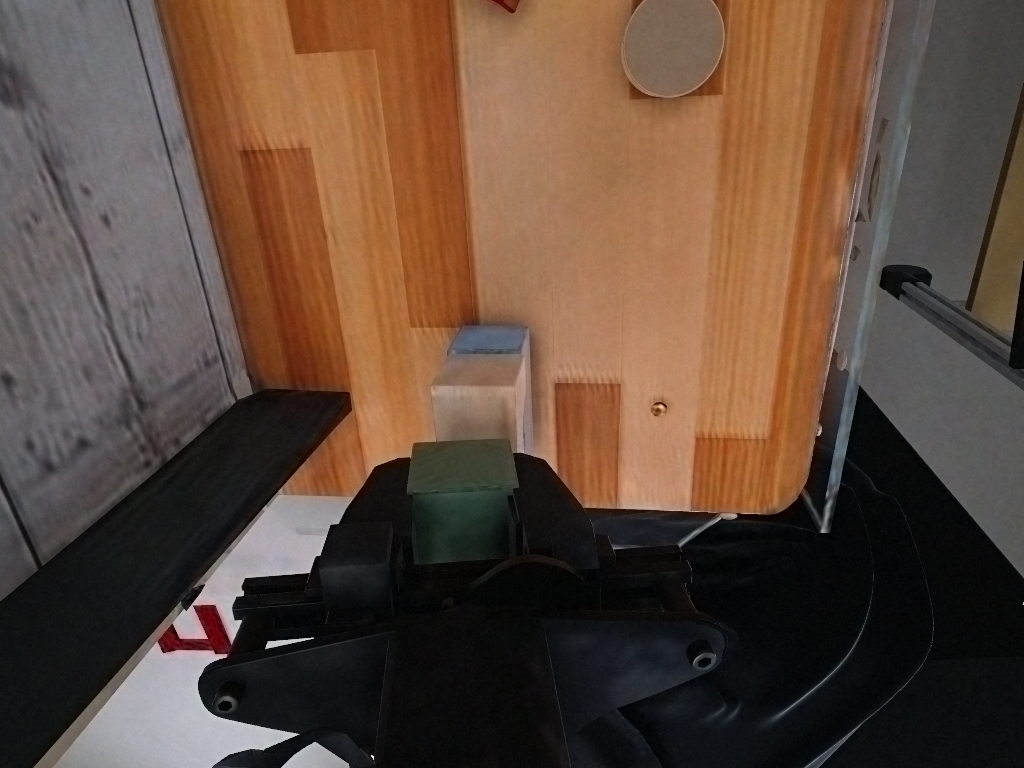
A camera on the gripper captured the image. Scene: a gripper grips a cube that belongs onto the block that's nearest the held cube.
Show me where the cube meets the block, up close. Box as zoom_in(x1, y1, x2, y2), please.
zoom_in(380, 340, 620, 580)
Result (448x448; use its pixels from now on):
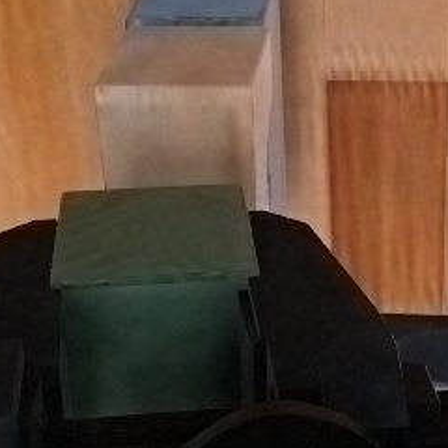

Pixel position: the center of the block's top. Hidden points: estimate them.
[176, 163]

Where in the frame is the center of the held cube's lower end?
[155, 269]

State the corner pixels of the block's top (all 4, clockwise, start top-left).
[90, 85], [251, 87], [259, 239], [107, 234]

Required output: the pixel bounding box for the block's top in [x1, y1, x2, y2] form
[90, 85, 259, 239]

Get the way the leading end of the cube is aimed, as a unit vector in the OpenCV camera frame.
[-0.09, -0.35, 0.93]

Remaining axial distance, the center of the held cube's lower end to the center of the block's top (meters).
0.031 m

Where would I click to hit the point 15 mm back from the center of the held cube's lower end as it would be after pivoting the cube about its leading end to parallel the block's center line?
[135, 326]

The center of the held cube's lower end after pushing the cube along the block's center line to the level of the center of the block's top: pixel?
[190, 174]

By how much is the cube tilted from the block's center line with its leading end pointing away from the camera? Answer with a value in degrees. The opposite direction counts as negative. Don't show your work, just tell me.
8.6

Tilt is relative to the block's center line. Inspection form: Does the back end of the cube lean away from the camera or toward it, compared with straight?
The back end leans 8.6° toward the camera.

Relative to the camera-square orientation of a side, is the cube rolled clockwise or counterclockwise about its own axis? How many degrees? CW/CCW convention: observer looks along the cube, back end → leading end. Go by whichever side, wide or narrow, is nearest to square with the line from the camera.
0.5° counterclockwise

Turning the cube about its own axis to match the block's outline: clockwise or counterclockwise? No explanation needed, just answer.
counterclockwise

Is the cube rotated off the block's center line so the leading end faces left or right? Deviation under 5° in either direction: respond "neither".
left

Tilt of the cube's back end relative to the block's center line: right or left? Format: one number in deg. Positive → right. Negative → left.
10.6

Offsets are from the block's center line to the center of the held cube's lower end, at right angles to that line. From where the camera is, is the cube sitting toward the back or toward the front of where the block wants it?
back

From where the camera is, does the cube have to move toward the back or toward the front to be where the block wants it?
front

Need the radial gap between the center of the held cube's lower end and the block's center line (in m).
0.003
